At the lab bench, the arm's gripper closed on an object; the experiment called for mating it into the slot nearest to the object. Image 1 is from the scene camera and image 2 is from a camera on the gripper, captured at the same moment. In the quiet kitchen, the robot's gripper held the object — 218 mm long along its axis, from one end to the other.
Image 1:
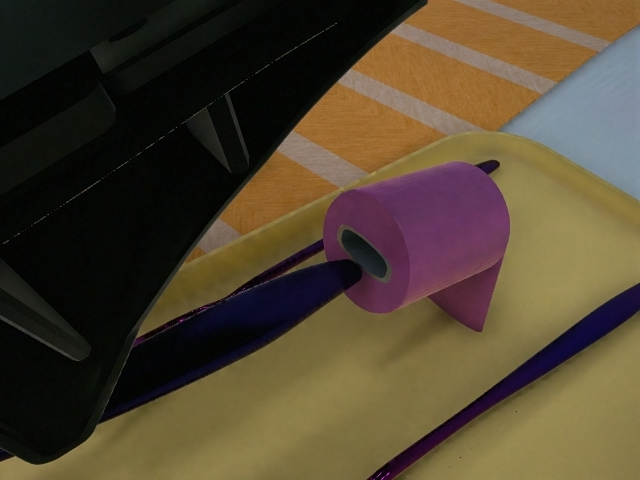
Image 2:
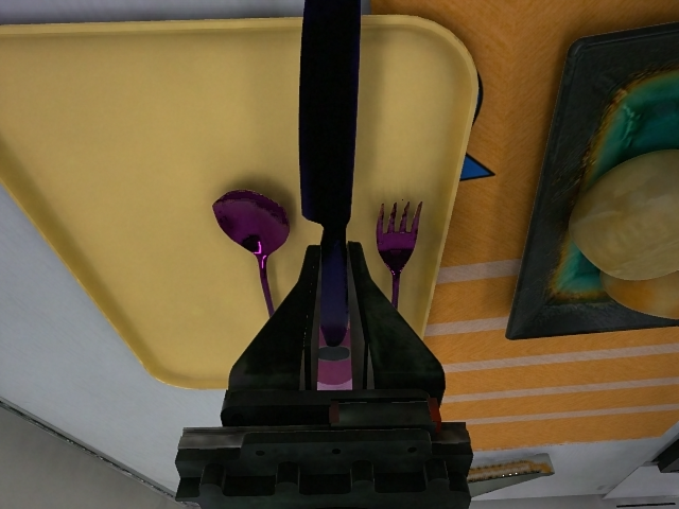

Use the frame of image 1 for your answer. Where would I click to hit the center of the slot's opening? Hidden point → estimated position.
(363, 253)
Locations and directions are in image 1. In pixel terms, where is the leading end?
(359, 266)
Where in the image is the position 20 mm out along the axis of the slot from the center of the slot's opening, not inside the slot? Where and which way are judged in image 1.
(308, 273)
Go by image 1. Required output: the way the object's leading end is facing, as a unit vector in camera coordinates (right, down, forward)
[0.81, -0.36, 0.46]
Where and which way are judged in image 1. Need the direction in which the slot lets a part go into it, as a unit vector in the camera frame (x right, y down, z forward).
[0.77, -0.25, 0.58]
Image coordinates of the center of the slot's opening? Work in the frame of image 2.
(333, 353)
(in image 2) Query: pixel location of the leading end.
(333, 345)
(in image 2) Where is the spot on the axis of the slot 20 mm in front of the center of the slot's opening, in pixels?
(331, 342)
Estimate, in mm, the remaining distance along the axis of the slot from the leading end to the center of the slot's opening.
0 mm
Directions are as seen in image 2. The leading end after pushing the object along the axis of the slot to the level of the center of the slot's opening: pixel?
(333, 345)
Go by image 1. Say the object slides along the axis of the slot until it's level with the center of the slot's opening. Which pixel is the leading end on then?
(359, 266)
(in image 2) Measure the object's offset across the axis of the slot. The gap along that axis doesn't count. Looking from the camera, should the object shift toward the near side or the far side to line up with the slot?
Near side
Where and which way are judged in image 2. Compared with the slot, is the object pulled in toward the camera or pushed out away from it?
Pushed out
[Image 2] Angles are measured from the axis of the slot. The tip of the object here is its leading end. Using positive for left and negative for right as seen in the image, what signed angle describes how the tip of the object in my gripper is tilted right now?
3°
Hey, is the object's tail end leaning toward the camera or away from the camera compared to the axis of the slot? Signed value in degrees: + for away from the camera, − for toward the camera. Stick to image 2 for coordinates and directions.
9
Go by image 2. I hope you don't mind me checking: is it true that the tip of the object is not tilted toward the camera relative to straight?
No
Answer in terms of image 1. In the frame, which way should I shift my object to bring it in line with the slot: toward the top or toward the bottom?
top
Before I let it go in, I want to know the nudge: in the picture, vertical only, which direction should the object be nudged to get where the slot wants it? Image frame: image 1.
Up
